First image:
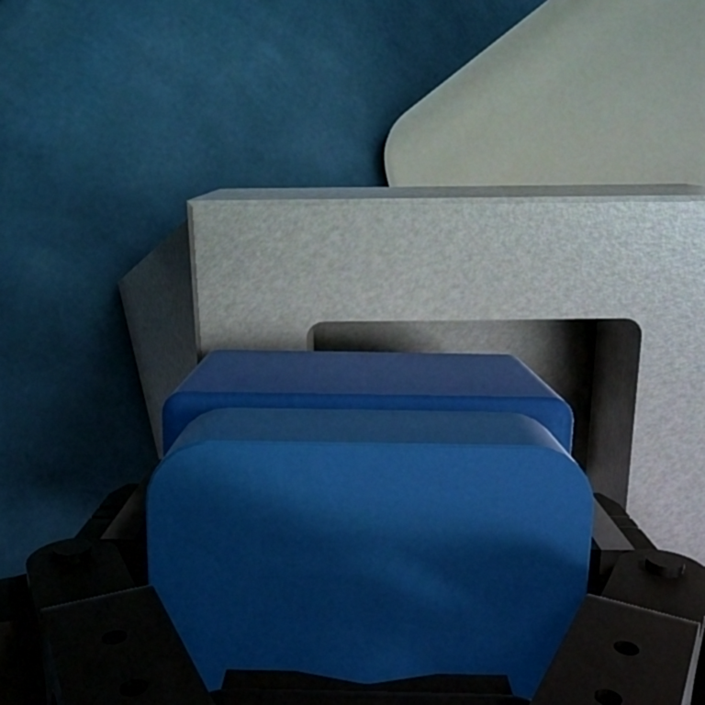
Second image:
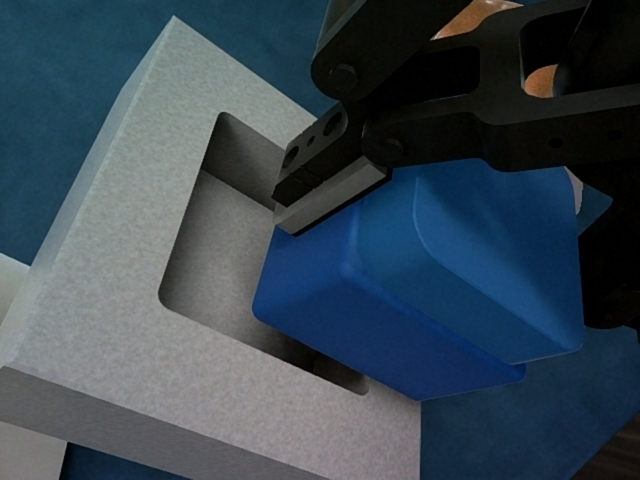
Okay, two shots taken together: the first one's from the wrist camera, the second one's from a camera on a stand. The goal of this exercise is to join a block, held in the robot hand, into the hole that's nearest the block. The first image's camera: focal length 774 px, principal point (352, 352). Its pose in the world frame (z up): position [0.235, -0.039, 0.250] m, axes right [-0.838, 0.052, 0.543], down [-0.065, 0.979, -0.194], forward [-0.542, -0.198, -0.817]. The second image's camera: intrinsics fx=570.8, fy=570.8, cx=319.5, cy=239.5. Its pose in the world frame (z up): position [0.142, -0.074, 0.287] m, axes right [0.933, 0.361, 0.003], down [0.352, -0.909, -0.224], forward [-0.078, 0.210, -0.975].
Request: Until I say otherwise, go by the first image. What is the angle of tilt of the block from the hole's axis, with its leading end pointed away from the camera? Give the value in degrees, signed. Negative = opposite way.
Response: +4
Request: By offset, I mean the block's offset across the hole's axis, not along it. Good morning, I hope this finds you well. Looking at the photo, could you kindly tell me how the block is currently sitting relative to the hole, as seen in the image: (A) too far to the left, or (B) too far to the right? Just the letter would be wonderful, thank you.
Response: A
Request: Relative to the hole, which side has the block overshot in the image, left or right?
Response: Left
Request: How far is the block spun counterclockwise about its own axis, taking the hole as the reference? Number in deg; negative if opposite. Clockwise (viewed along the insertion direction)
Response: -2
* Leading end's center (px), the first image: (360, 503)
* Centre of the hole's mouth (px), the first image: (469, 475)
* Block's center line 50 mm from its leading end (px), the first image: (366, 634)
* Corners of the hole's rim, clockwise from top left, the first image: (305, 321), (643, 318), (616, 614), (313, 617)
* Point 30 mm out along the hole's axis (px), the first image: (495, 546)
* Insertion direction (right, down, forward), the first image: [0.00, -0.26, 0.97]
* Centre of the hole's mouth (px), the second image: (292, 249)
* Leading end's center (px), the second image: (360, 267)
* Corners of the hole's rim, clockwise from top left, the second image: (220, 107), (382, 214), (368, 399), (154, 302)
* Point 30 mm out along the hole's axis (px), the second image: (362, 204)
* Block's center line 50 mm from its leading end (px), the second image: (494, 205)
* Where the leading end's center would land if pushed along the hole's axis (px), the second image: (352, 271)
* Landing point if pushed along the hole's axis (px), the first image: (360, 496)
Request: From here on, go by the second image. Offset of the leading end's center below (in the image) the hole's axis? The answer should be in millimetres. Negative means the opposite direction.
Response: +15
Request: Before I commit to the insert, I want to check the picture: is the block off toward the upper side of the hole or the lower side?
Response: It's off toward the lower side in the picture.
